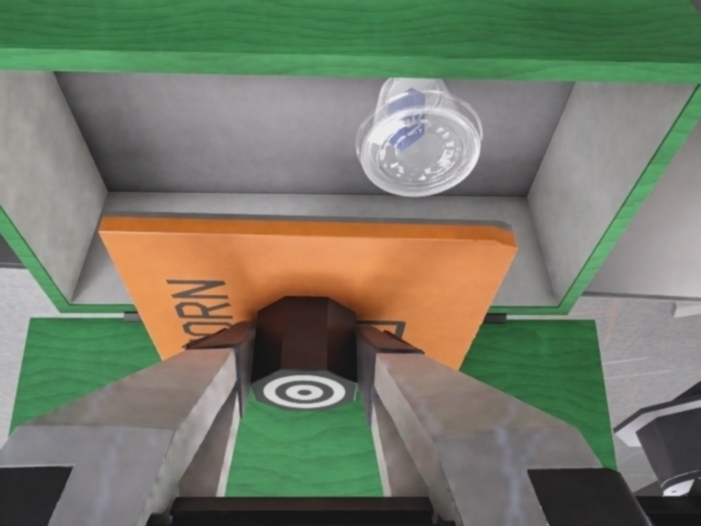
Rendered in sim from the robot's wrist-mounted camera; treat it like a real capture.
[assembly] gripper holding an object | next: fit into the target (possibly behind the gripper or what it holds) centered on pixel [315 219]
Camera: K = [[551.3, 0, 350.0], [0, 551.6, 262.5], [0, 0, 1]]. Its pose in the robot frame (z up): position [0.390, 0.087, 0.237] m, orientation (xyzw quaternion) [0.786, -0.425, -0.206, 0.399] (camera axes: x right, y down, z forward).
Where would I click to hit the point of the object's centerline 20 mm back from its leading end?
(312, 359)
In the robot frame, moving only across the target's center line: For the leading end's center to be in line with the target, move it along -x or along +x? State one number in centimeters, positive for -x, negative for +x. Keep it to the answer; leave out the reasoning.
-0.1
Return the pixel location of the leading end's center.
(314, 298)
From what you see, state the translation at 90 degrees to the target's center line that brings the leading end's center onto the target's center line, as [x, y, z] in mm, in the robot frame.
[1.3, 1.3, 0.0]
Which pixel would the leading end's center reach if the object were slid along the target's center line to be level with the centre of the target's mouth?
(316, 222)
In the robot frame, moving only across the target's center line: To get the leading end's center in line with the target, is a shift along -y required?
No
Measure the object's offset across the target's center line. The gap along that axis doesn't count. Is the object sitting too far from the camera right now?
Yes
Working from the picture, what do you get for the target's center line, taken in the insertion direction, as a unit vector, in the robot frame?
[0.00, 0.00, -1.00]
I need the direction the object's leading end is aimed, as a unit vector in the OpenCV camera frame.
[-0.01, -0.81, 0.59]
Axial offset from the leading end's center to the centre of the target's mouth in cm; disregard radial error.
3.0 cm
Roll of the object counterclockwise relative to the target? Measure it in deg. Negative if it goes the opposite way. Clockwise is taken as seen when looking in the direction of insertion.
-1
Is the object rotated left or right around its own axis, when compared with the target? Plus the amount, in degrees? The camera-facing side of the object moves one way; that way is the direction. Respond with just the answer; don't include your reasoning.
1° right
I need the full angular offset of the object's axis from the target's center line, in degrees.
1
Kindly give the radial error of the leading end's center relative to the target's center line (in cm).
0.2
